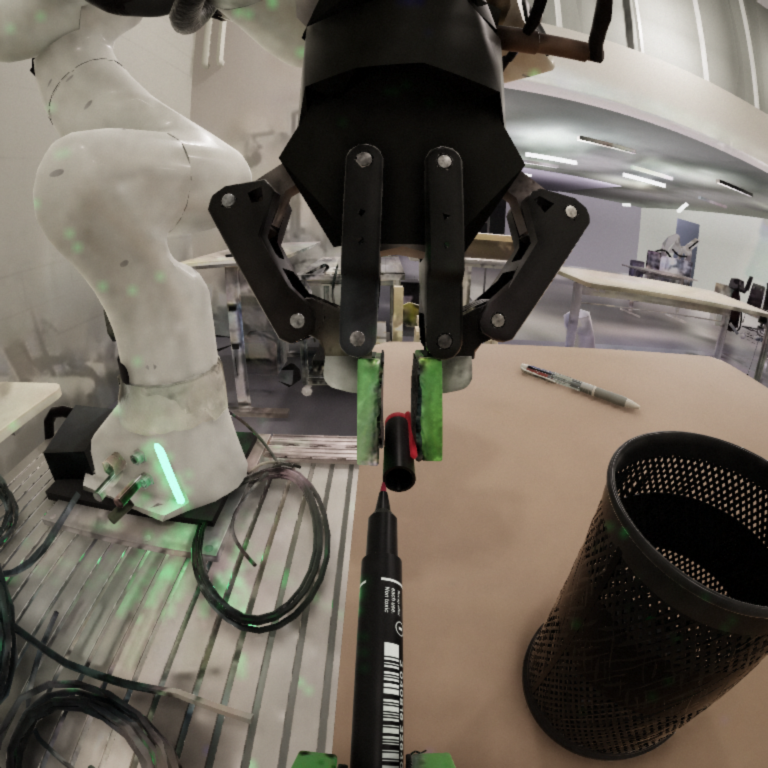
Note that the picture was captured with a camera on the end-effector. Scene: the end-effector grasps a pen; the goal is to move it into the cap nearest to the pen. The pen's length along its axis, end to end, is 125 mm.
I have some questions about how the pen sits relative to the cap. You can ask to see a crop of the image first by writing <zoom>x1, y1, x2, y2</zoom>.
<zoom>320, 440, 430, 550</zoom>
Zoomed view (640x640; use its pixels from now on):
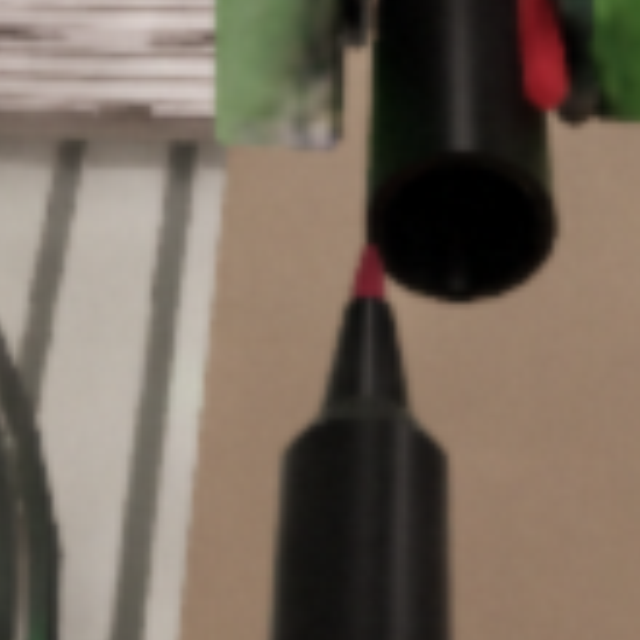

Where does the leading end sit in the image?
(370, 246)

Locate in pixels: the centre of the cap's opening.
(460, 229)

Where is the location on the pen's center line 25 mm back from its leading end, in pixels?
(361, 613)

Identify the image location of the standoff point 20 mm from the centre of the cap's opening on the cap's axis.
(466, 474)

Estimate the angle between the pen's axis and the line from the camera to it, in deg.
45°

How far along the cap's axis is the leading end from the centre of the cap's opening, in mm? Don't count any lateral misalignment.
2.2 mm

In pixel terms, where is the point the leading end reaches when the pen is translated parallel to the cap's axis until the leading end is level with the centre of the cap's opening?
(370, 222)

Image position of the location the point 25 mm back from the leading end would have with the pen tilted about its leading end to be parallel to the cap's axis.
(360, 572)

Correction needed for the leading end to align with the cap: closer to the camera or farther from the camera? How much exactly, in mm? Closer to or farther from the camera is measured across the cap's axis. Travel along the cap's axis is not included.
farther, 0.5 mm

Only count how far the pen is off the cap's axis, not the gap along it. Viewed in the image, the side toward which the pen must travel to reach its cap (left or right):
Right

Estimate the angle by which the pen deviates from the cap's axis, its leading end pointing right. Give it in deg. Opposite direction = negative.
0

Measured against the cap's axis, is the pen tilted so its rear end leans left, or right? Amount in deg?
0°

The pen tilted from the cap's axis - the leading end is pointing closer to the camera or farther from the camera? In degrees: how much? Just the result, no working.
closer, 7°

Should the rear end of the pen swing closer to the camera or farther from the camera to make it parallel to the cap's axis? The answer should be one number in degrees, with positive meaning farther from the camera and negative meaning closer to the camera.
-7
